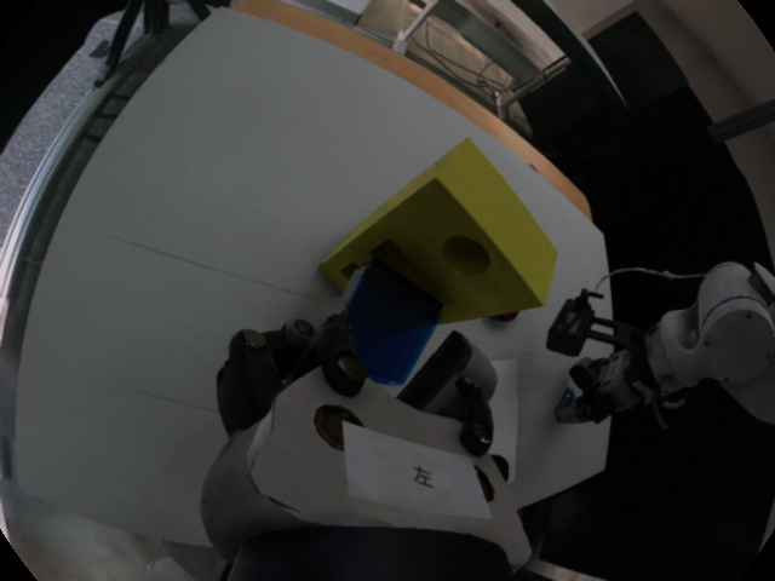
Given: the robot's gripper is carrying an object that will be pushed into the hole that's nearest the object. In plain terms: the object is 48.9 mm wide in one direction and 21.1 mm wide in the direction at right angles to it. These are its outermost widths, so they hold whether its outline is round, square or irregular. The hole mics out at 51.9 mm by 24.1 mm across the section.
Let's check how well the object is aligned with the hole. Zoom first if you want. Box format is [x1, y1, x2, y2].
[290, 180, 500, 390]
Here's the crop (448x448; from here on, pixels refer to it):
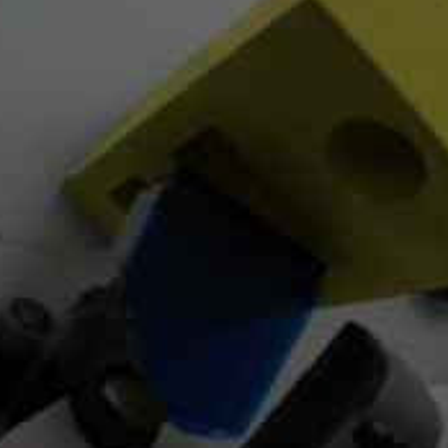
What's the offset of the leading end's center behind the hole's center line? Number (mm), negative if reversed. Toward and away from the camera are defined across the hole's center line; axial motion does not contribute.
-3
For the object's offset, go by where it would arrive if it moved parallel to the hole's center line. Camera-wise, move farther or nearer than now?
Farther
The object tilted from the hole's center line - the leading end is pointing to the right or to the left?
left
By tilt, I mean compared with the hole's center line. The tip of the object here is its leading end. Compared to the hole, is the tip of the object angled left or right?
Left.
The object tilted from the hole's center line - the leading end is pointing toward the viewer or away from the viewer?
toward
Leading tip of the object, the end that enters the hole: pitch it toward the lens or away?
Away
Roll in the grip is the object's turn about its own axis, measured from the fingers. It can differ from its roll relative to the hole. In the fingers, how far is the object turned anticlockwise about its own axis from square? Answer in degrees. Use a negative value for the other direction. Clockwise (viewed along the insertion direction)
-8.2
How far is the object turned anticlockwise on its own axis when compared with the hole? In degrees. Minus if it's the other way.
1.7
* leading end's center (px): [243, 217]
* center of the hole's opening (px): [259, 208]
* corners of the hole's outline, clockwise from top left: [166, 154], [213, 124], [352, 263], [296, 277]
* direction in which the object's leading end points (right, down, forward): [0.45, -0.85, 0.28]
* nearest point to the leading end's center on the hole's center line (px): [247, 226]
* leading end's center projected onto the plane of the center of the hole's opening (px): [255, 198]
